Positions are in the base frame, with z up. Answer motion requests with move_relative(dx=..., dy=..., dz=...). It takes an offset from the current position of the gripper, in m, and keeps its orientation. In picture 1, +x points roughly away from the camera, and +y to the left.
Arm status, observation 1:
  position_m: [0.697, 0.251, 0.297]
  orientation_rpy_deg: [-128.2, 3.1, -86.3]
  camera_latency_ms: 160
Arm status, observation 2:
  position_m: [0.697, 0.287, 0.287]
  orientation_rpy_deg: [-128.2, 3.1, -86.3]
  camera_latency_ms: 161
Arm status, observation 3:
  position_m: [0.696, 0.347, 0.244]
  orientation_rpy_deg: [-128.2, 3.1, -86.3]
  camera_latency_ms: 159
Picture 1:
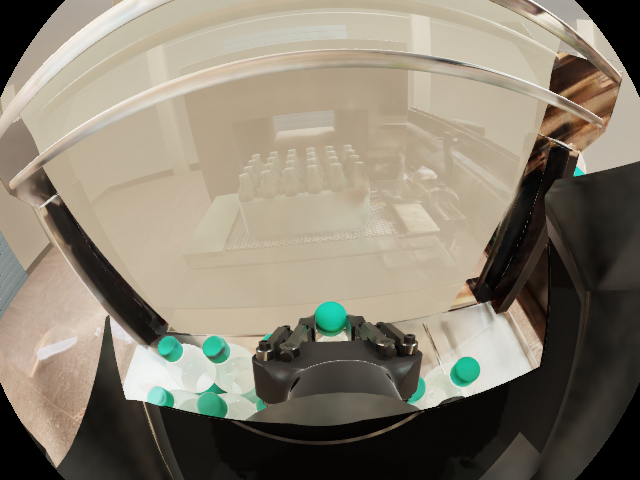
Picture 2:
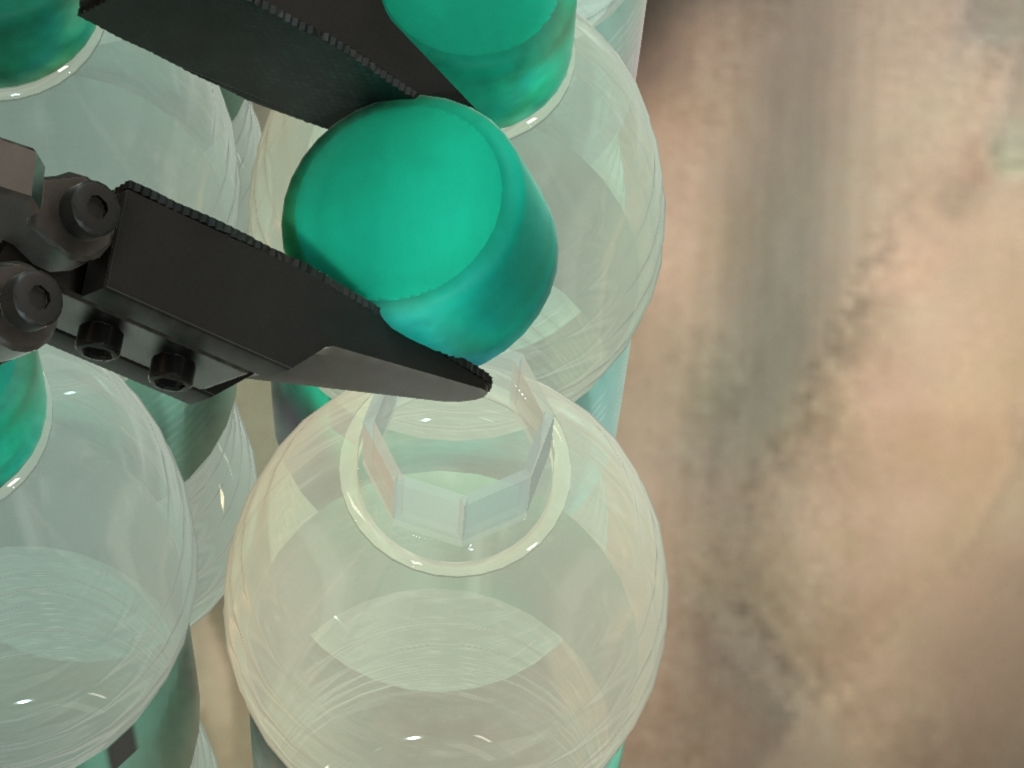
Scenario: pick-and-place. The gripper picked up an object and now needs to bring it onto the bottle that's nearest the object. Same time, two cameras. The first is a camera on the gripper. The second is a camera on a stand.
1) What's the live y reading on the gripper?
0.347 m

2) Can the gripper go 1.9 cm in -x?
move_relative(dx=-0.019, dy=0.000, dz=0.000)
